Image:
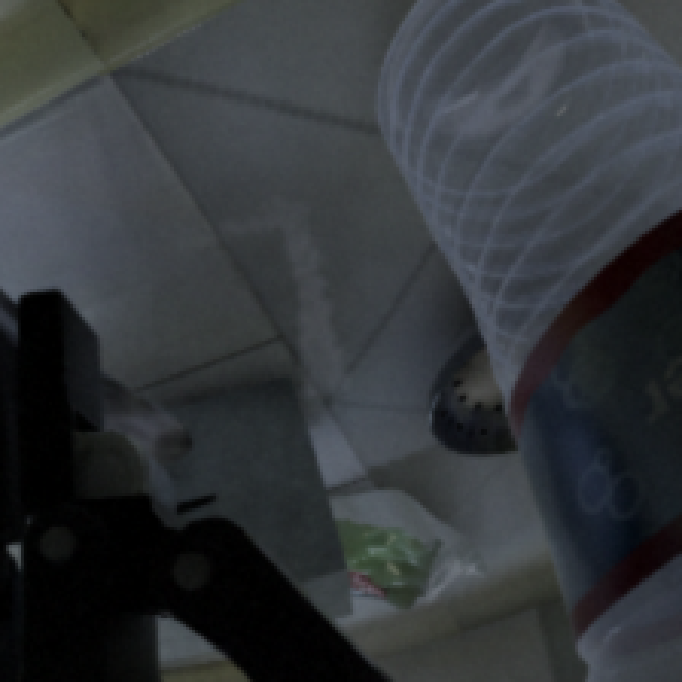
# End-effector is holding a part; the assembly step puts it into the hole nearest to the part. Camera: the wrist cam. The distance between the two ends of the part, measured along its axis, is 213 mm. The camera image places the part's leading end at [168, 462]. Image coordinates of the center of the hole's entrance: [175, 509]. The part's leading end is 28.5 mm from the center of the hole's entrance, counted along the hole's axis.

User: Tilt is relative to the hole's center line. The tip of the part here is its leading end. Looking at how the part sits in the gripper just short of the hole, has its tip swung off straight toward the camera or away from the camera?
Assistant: Its tip has swung 13° away from the camera.
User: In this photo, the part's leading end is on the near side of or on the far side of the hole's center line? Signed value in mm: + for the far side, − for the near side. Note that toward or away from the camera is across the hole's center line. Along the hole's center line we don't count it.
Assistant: -1.6
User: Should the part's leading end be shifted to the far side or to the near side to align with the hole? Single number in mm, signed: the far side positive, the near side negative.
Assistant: 1.6
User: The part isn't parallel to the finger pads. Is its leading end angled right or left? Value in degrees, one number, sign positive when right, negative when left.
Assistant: 0
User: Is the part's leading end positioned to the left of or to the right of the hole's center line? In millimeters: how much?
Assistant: right, 4.4 mm
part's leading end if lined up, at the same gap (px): [152, 465]
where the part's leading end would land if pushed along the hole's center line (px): [190, 506]
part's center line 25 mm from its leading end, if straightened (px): [145, 414]
